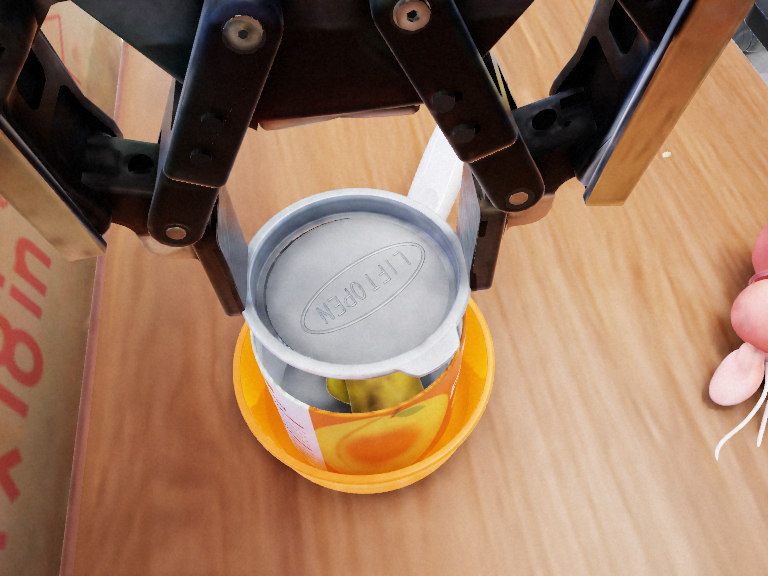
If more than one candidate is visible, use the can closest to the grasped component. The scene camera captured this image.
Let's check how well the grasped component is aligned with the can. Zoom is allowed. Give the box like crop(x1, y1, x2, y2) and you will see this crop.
crop(140, 70, 540, 470)
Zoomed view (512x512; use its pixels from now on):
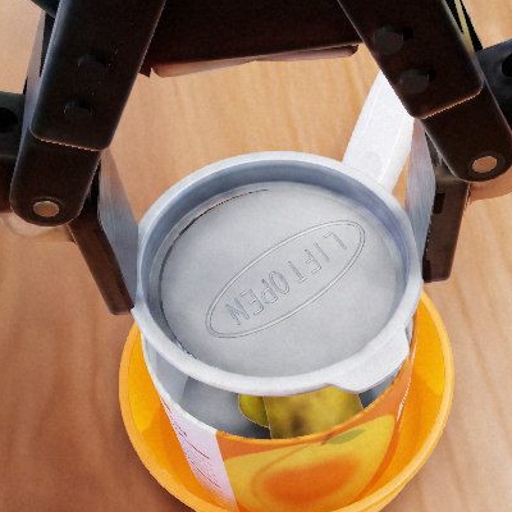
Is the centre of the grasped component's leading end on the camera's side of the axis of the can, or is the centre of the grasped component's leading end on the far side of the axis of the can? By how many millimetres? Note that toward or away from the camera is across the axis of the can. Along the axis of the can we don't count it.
Far side, 6.4 mm
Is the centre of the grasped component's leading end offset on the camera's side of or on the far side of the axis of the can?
Far side
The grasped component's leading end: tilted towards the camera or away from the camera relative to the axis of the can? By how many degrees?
Towards, 1°
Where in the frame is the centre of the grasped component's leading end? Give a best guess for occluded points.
(277, 281)
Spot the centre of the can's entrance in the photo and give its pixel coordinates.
(279, 316)
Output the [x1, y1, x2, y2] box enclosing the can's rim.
[145, 212, 411, 438]
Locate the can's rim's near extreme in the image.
(293, 440)
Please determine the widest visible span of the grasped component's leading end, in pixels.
262 px
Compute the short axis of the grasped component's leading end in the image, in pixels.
213 px
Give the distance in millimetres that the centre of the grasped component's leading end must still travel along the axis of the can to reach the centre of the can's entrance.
5.0 mm
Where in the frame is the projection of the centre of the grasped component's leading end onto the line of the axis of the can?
(277, 304)
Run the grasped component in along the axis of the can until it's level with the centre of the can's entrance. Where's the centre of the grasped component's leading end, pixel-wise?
(278, 293)
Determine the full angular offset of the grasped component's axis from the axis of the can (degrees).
1°
